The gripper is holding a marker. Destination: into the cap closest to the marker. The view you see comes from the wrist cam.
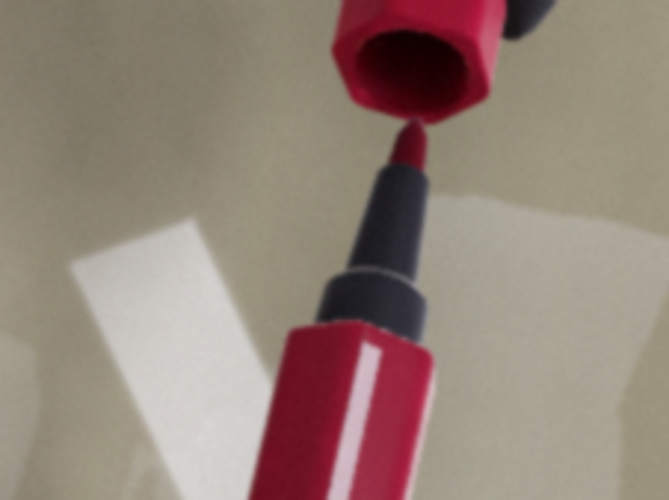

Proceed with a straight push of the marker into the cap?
Yes. It's lined up and straight, so slide it straight in.
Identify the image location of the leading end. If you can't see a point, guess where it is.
[417, 118]
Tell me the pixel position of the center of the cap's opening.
[410, 74]
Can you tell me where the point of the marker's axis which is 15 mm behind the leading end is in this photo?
[370, 321]
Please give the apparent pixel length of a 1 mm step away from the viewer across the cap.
9.8
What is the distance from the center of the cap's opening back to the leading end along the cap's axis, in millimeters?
4
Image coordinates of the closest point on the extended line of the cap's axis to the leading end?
[399, 126]
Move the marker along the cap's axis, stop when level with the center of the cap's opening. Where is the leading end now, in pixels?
[427, 64]
